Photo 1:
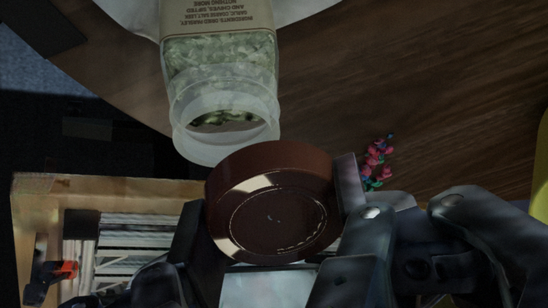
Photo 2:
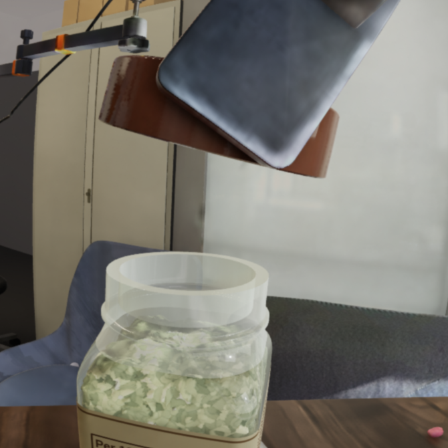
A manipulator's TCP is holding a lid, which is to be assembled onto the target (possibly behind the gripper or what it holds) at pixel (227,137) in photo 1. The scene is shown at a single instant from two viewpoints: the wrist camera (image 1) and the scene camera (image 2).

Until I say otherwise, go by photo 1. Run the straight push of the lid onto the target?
Not yet. Swing the lid's tail end 12 deg away from the viewer, pivoting on its leading end. Shift the lid 14 mm to the left and 7 mm away from the viewer. Then push it straight on.
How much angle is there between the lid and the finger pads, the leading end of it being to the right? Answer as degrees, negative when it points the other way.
-2
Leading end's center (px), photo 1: (273, 192)
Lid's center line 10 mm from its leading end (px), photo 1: (278, 216)
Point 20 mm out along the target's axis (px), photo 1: (231, 186)
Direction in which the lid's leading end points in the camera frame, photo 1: [-0.13, -0.68, 0.73]
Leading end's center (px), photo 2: (212, 148)
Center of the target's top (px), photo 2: (187, 269)
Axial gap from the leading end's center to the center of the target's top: 28 mm
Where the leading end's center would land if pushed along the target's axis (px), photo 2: (205, 289)
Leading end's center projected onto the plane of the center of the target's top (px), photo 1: (264, 122)
